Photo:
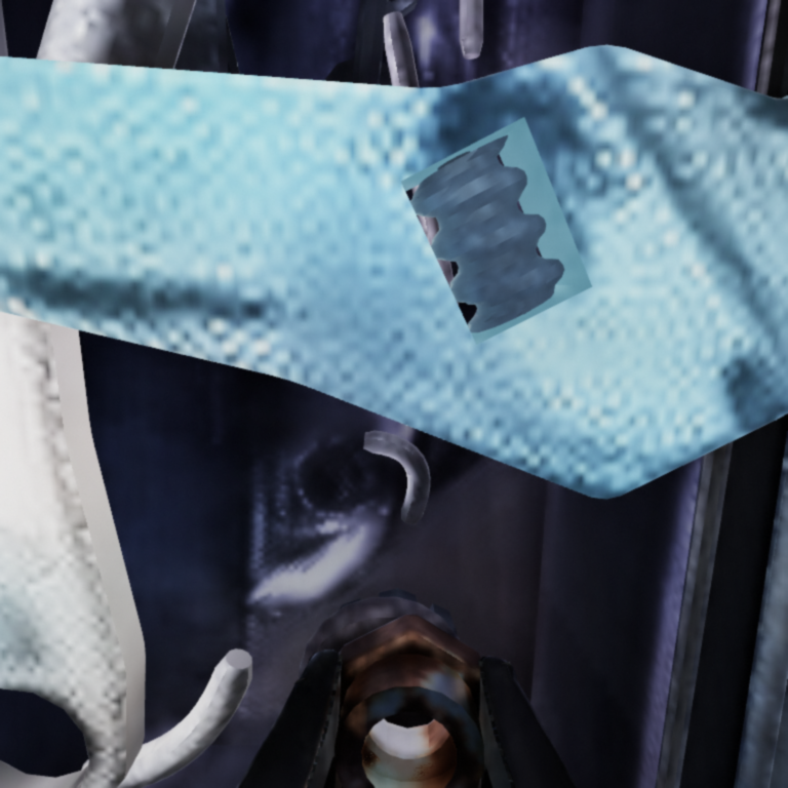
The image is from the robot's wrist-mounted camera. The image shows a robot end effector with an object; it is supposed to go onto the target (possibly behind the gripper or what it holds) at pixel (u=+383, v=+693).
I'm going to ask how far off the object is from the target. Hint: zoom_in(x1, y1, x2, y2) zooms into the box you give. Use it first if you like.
zoom_in(280, 458, 610, 788)
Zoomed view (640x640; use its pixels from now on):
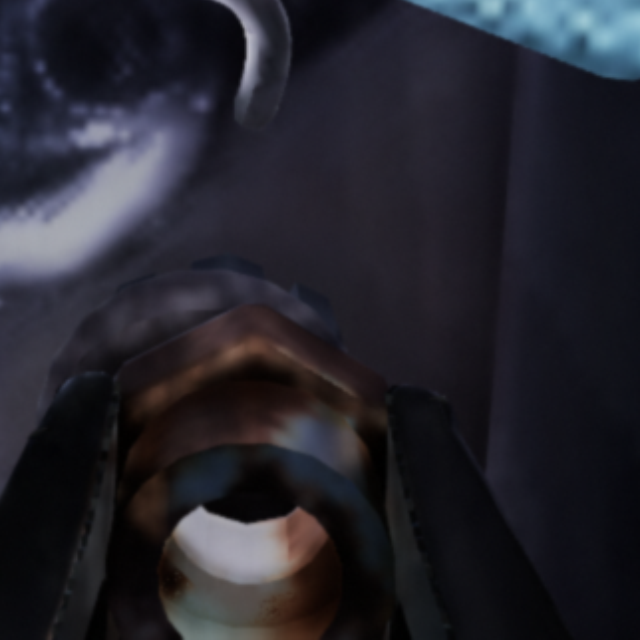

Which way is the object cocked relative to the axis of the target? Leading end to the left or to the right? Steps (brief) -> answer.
Leading end at (249, 444)
10 mm back along its center line: (249, 523)
If it were straight, that would be at (256, 536)
The difference has a component of 6.1 px to the left
At about 12.35 px/mm, that's 6.1 / 12.35 = 0.5 mm
Its back end leans asin(0.5 / 10) = 3° that way, so its leading end points to the right
Answer: Right

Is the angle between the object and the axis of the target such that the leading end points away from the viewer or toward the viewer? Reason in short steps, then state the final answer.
Leading end at (249, 444)
10 mm back along its center line: (249, 523)
If it were straight, that would be at (256, 536)
The difference has a component of 12.7 px toward the viewer
At about 10.4 px/mm, that's 12.7 / 10.4 = 1.2 mm
Its back end leans asin(1.2 / 10) = 7° that way, so its leading end points away from the viewer
Answer: Away

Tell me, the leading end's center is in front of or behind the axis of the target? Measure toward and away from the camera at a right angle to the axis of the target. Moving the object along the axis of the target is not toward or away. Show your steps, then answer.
Leading end at (249, 444), target at (201, 456)
Gap along the axis ≈ 2.9 mm
Pushed straight on, it lands at (247, 421)
Its miss has a component of 32.6 px toward the viewer
Scale that way ≈ 9.21 px/mm
Offset = 32.6 / 9.21 = 3.5 mm
Answer: In front

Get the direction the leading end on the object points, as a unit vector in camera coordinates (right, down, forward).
[0.03, -0.09, 1.00]

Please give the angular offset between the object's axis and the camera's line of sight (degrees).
34

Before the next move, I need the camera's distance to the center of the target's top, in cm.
11.1 cm

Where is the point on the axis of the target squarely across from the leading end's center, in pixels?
(201, 480)
